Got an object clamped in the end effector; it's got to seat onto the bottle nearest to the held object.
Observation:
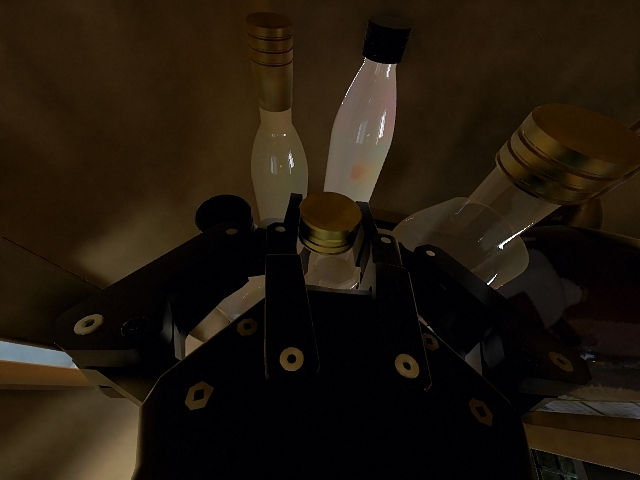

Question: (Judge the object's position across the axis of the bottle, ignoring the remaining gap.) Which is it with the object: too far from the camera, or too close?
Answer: Too far from the camera, 13.5 mm.

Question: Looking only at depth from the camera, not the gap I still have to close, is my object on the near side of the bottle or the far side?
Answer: It's on the far side.

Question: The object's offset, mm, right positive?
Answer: -9.8 mm

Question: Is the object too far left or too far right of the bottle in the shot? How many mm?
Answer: Left, 9.8 mm

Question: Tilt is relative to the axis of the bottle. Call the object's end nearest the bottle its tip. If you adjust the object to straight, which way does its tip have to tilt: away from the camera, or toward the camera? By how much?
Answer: Away from the camera, 8.9 degrees

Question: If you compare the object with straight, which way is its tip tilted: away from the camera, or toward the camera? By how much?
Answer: Toward the camera, 8.9 degrees

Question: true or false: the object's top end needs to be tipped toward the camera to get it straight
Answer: true
